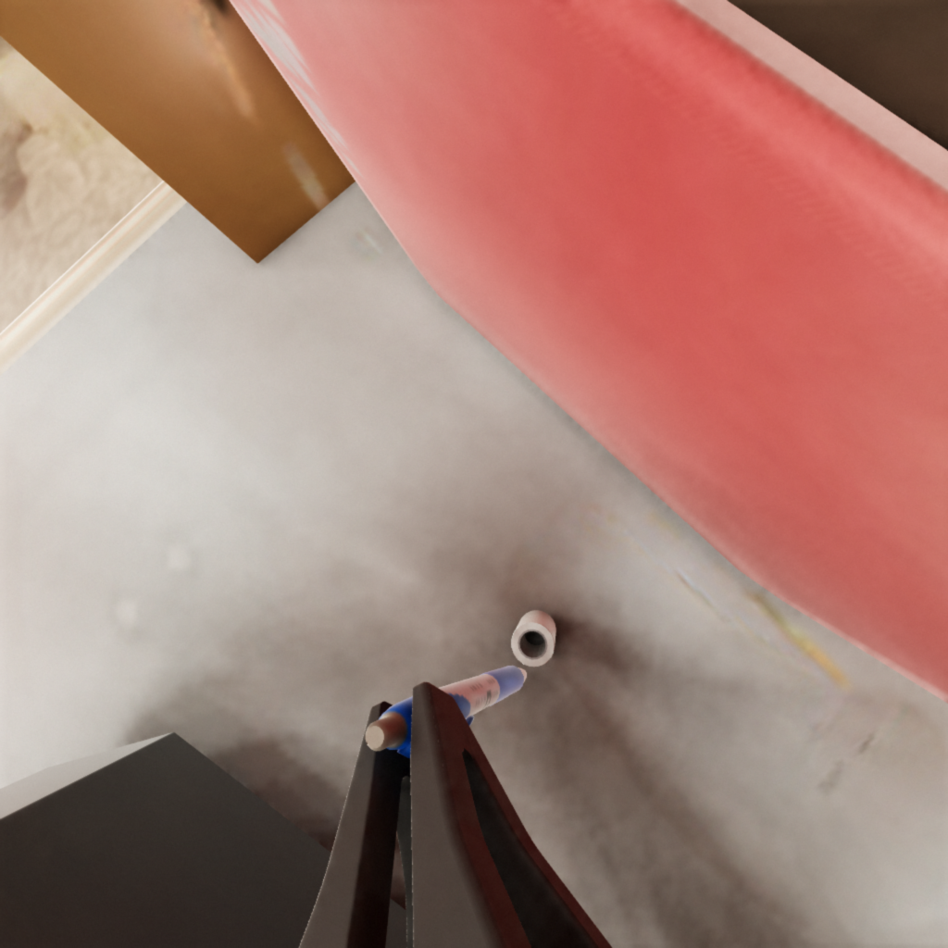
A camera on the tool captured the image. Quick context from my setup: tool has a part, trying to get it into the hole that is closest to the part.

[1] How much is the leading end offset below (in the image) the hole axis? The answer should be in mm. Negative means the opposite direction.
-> 7.7
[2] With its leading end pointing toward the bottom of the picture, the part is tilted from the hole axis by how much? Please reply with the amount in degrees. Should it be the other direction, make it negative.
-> 10
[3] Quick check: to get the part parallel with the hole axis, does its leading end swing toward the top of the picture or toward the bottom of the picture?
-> up
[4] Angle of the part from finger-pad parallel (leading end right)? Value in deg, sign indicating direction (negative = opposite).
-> 0
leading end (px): (522,674)
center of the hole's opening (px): (532,644)
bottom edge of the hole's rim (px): (532,657)
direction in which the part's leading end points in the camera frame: [0.29, 0.29, 0.91]
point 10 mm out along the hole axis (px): (531,649)
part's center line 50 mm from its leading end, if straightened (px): (509,714)
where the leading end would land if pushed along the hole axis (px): (526,660)
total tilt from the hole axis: 12°
